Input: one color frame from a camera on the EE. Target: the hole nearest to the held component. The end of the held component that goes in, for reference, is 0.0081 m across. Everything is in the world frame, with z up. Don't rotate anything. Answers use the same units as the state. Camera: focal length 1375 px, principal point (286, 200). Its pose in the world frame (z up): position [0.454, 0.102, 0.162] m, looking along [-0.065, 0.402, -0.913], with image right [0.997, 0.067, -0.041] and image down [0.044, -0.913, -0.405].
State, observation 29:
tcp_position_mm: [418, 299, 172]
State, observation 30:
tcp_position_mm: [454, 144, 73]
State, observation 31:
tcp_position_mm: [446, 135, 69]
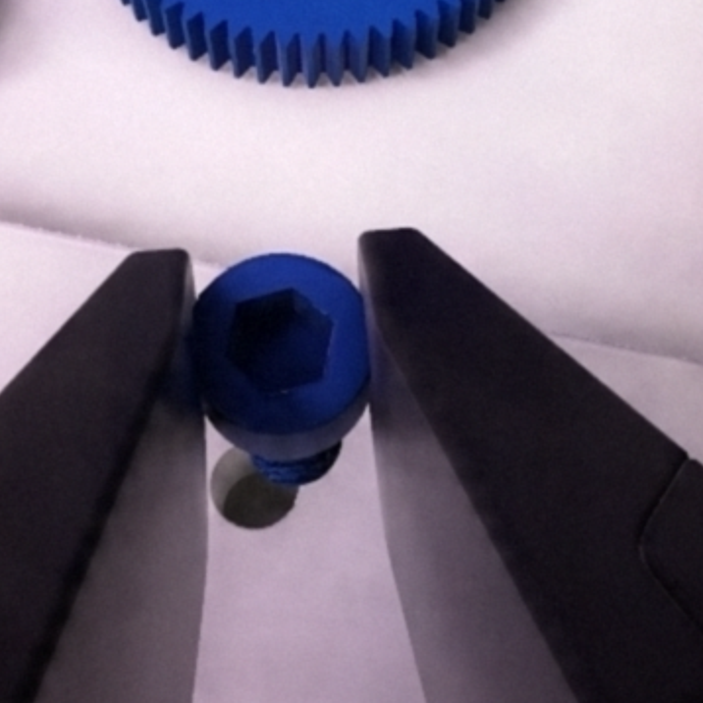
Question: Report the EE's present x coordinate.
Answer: 446

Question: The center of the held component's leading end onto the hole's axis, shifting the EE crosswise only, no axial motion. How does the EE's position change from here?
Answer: [-5, 2, 0]

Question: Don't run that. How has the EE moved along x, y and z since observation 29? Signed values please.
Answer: [28, -164, -103]
